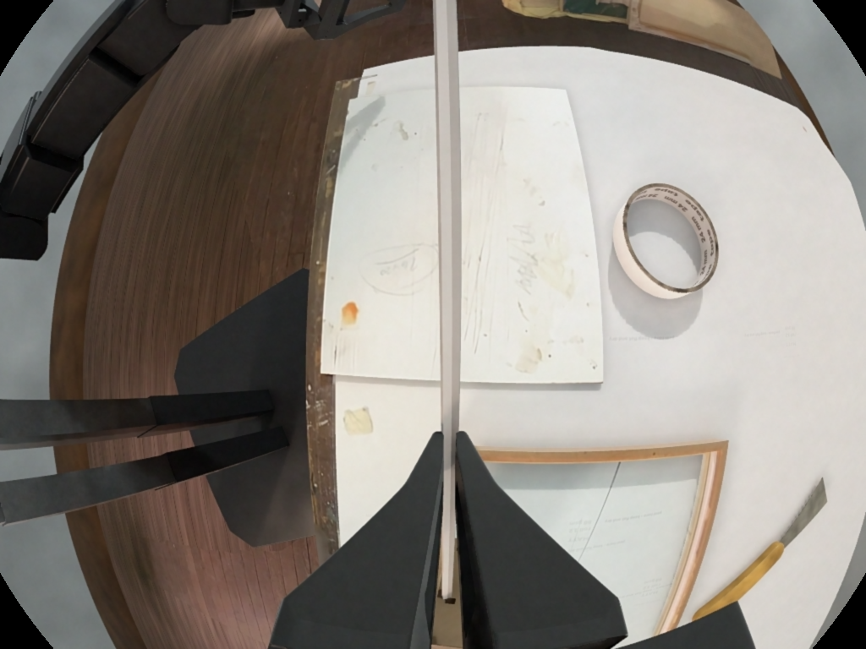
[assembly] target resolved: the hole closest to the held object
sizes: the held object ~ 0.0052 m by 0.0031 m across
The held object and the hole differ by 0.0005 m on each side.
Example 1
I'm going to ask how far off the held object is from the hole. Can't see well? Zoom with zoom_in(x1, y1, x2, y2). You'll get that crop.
zoom_in(410, 549, 510, 649)
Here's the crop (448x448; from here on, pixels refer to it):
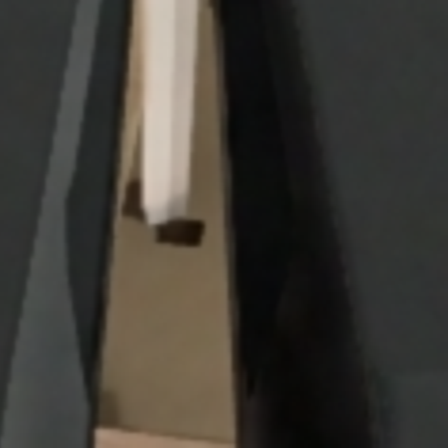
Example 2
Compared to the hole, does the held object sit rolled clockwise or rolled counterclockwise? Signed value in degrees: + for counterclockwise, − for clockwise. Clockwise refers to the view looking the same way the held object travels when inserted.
23
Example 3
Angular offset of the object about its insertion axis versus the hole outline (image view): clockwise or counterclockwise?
counterclockwise
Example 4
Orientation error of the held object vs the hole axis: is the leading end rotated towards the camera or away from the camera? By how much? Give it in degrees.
towards, 1 degree
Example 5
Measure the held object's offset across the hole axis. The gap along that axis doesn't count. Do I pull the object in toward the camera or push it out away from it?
Pull it in toward the camera, 3.0 mm.
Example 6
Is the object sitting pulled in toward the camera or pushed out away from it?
Pushed out away from the camera, 3.0 mm.
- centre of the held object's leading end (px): (165, 211)
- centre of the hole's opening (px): (178, 231)
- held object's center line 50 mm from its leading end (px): (169, 47)
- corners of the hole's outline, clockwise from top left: (157, 215), (205, 221), (200, 248), (151, 242)
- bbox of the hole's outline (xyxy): [151, 215, 205, 248]
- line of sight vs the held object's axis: 22 degrees
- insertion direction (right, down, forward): [0.02, 0.92, 0.40]
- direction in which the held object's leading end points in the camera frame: [0.02, 0.92, 0.39]
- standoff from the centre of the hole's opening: 0.1 mm
